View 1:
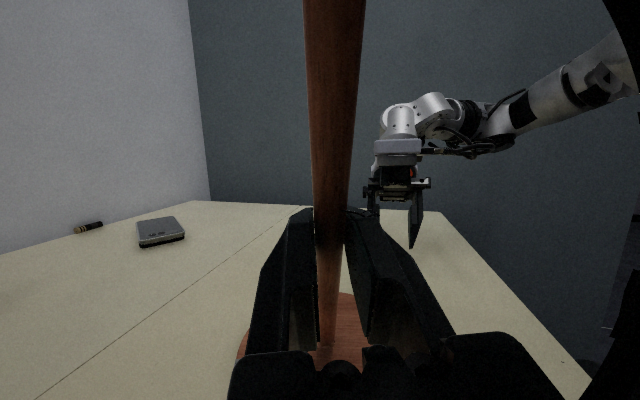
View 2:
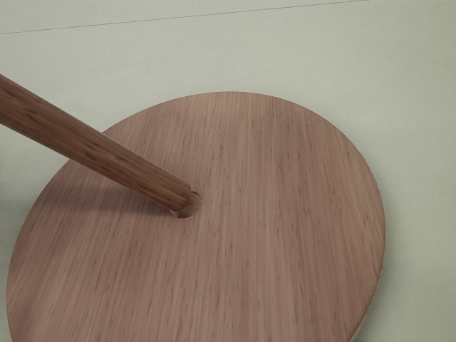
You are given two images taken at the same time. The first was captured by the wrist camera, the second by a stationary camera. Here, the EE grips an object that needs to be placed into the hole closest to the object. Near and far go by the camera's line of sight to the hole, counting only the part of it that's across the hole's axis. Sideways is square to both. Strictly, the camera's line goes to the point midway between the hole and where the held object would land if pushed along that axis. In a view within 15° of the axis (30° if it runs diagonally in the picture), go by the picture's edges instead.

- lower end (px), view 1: (327, 336)
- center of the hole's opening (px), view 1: (326, 341)
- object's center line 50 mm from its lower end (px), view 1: (328, 315)
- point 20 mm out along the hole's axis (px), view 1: (326, 321)
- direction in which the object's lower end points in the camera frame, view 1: [0.02, 0.70, 0.71]
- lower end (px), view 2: (181, 197)
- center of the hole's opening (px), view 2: (185, 203)
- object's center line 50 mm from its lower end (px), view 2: (52, 127)
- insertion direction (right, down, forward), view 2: [0.19, 0.64, 0.74]
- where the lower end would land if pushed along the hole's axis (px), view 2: (185, 205)
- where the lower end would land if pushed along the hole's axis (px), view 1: (327, 341)
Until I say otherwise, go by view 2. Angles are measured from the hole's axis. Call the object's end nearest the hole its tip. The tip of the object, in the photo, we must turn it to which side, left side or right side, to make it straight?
left
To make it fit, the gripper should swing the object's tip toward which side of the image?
Left
